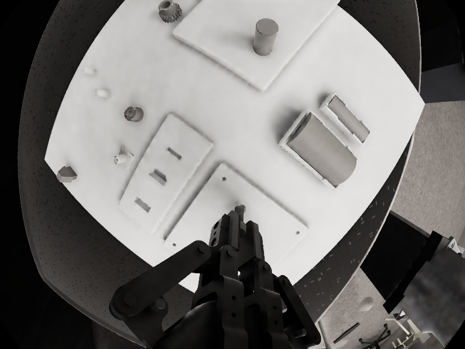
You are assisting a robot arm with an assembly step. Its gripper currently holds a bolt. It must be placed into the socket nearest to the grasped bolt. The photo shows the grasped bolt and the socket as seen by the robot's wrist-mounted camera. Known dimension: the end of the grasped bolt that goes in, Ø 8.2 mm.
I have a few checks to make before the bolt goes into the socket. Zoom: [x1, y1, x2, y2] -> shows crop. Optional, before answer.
[190, 130, 290, 230]
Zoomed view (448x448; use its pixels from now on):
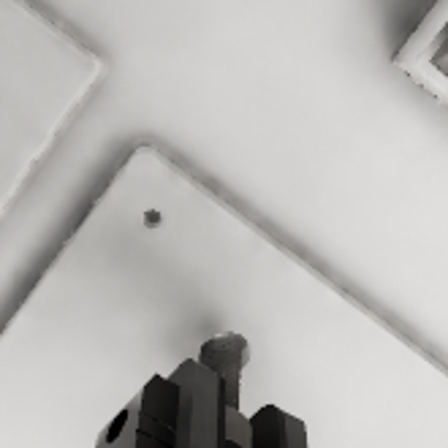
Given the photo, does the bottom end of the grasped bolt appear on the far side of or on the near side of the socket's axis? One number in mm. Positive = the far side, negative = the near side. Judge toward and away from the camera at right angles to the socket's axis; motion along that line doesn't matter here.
-2.7
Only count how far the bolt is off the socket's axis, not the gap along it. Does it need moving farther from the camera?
Yes.
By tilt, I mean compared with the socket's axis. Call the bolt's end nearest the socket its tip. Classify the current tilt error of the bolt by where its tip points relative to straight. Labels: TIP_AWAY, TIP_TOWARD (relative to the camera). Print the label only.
TIP_TOWARD
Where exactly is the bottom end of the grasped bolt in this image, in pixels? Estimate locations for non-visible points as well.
[220, 351]
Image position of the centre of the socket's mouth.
[228, 352]
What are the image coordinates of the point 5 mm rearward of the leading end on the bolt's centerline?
[219, 368]
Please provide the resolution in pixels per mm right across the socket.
4.9
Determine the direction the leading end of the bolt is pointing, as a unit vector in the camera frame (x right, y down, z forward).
[0.07, -0.54, 0.84]
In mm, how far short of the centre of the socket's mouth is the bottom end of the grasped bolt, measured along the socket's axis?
6.1 mm
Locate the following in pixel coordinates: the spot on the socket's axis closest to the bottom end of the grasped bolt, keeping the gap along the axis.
[227, 364]
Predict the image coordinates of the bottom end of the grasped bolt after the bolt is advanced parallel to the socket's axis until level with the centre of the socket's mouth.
[221, 340]
